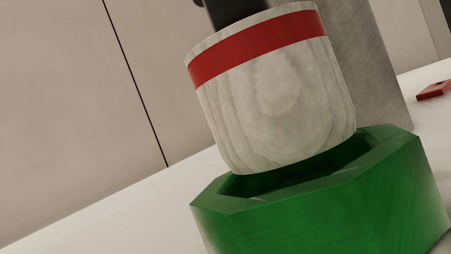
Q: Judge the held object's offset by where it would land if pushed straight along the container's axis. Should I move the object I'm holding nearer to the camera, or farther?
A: I should move it nearer.
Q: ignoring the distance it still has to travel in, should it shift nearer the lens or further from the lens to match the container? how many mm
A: nearer the lens, 4.5 mm
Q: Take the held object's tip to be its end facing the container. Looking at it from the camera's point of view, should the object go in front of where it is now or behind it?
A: front
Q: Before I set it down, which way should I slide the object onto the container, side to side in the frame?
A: Left
